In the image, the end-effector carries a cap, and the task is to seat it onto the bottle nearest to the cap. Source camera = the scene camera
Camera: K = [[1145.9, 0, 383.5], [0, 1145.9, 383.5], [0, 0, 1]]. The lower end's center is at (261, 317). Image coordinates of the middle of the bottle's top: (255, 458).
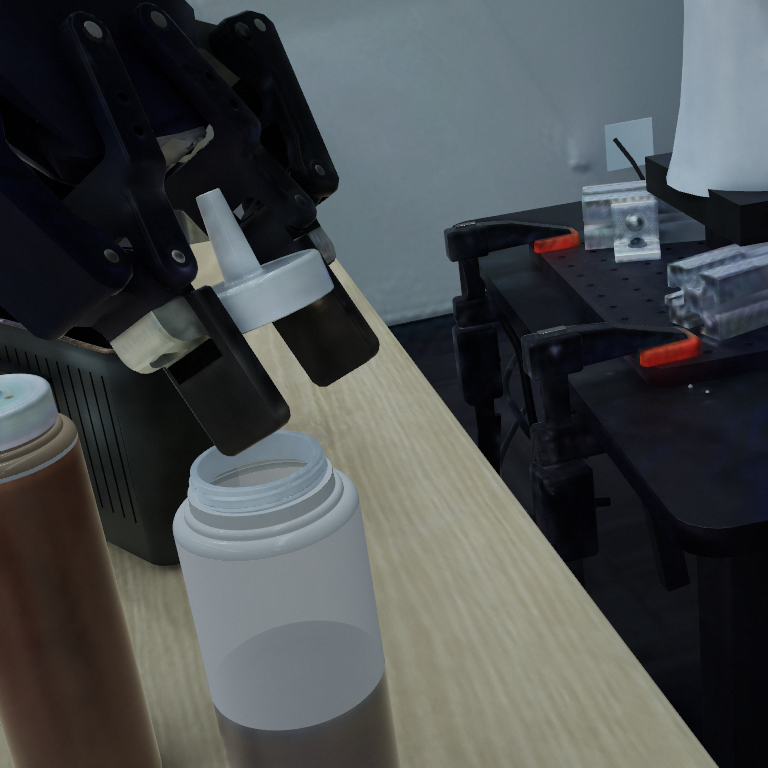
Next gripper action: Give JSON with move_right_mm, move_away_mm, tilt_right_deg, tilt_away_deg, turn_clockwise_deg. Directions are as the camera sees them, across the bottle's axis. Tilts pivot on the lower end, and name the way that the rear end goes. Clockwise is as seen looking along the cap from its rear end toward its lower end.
{"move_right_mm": -8.0, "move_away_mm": -10.3, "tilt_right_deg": 13, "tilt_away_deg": -12, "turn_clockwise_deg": 0}
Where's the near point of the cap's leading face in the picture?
(260, 327)
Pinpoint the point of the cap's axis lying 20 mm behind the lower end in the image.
(229, 243)
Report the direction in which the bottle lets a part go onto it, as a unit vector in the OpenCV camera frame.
[0.13, 0.92, 0.38]
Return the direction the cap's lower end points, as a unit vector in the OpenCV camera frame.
[0.37, 0.91, 0.20]
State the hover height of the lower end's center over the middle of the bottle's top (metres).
0.0335
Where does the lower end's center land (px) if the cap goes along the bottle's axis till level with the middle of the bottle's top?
(283, 436)
